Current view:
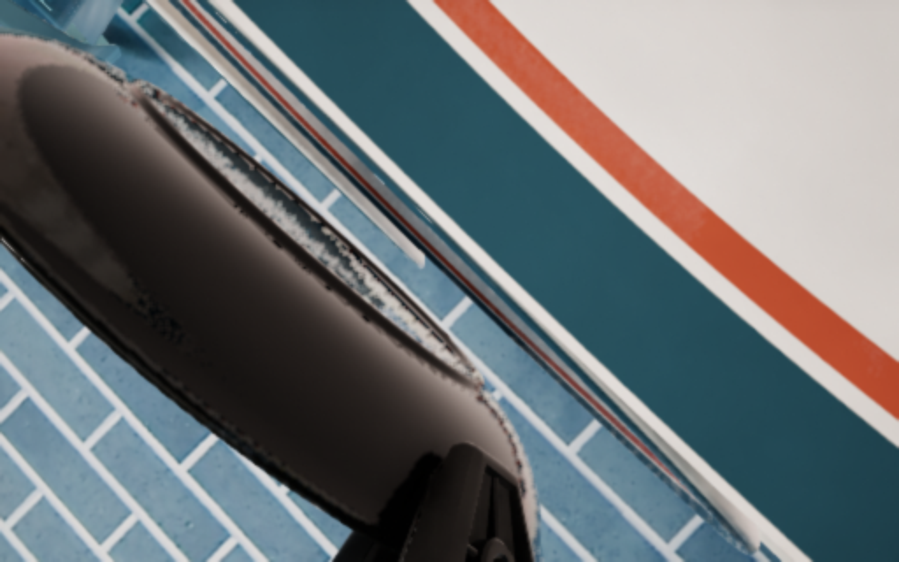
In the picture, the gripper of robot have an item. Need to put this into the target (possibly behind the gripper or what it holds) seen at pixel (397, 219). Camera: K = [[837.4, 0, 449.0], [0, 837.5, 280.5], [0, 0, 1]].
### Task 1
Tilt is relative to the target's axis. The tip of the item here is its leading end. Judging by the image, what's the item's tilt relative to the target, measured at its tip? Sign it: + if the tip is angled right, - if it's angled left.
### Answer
-3°

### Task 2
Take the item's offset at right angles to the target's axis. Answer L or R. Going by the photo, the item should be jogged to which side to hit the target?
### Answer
R
